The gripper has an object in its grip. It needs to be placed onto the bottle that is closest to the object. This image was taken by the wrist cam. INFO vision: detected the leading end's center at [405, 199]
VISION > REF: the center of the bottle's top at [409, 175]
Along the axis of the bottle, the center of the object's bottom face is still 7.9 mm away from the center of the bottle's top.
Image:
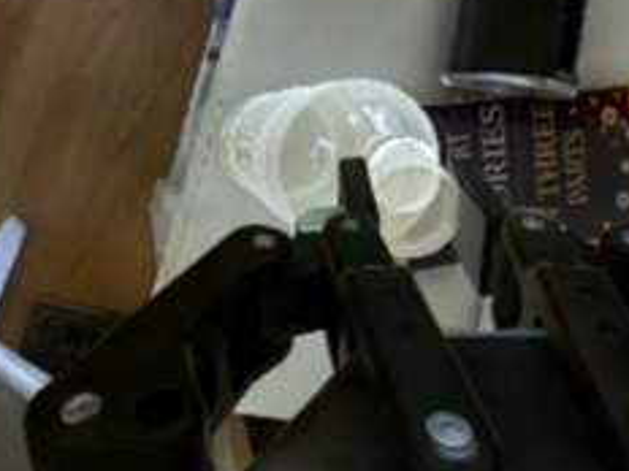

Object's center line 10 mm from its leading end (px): [411, 210]
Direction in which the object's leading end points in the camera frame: [-0.02, -0.18, 0.98]
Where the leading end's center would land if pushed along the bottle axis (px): [393, 195]
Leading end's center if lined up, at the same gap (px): [421, 178]
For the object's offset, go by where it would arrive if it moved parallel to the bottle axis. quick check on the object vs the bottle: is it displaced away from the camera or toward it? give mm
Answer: toward the camera, 3.3 mm
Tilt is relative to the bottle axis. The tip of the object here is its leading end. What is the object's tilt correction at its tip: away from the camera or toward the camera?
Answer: The tip needs 12° toward the camera.
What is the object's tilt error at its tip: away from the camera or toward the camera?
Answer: The tip is off by 12° away from the camera.
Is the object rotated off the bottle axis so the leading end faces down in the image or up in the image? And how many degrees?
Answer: Up, 12 degrees
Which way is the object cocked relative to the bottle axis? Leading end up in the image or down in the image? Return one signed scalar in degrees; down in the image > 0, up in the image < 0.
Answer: -12
